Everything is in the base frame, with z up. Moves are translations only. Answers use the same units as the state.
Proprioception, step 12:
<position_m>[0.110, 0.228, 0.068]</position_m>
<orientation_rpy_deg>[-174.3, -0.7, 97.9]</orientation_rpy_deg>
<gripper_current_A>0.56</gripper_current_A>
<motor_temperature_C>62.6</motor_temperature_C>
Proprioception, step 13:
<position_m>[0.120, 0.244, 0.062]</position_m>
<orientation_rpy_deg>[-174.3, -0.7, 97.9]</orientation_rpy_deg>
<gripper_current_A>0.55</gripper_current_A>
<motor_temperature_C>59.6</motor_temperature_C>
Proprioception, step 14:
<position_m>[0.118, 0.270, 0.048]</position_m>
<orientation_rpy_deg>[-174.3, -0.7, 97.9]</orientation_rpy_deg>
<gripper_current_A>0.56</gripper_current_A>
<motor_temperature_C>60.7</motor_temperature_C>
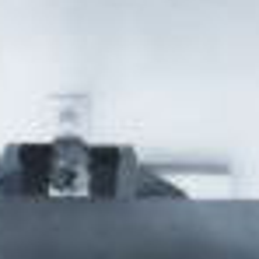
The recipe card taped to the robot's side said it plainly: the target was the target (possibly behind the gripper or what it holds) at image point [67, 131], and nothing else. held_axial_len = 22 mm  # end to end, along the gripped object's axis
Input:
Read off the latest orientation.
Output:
[-174.3, -0.7, 97.9]
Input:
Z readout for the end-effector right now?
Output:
0.048
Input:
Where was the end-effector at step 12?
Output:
[0.110, 0.228, 0.068]
